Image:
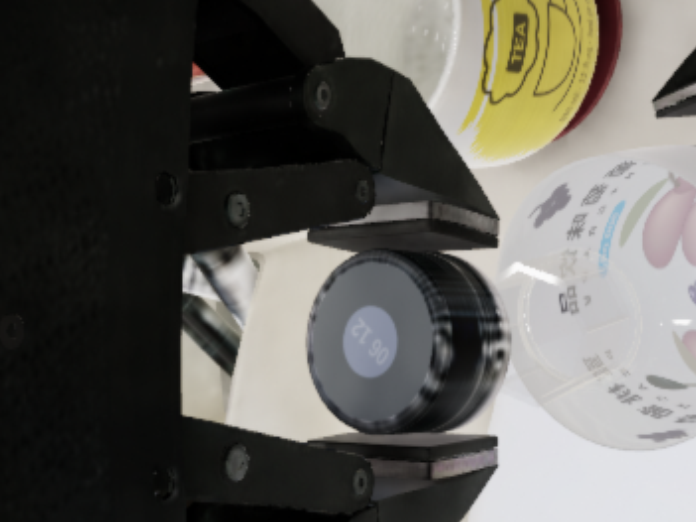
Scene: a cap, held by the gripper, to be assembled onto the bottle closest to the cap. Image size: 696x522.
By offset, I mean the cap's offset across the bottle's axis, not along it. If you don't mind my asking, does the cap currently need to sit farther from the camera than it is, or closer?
closer

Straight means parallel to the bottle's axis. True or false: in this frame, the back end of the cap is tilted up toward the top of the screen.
True

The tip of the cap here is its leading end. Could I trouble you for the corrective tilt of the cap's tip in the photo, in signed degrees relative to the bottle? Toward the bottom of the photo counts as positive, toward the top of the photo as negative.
-10°

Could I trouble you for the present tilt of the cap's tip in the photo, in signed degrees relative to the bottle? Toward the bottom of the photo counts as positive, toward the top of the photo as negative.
+10°

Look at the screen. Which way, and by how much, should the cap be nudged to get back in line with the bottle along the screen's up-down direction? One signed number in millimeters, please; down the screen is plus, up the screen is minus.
+3.9 mm

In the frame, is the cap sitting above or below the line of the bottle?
Above

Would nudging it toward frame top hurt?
Yes

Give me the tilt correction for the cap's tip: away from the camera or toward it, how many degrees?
Toward the camera, 8°
